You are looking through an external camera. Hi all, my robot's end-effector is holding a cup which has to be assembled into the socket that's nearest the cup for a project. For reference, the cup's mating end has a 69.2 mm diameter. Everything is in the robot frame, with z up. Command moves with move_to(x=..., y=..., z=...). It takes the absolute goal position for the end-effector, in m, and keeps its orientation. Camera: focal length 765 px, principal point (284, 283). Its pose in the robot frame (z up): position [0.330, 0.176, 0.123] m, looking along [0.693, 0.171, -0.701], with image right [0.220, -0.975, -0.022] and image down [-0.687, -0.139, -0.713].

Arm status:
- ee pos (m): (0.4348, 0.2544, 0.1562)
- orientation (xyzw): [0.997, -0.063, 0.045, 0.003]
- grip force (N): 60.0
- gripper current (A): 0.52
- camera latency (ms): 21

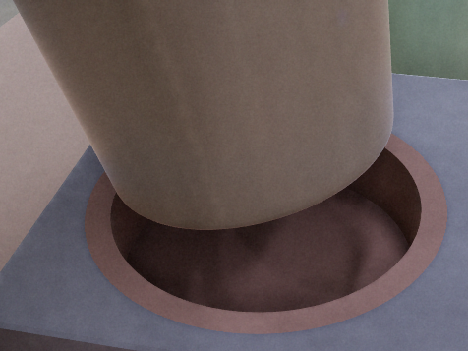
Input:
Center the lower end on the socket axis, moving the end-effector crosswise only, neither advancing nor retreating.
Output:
move_to(x=0.4240, y=0.2488, z=0.1562)

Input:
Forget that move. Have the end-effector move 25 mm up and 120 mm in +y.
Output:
move_to(x=0.4348, y=0.3744, z=0.1812)
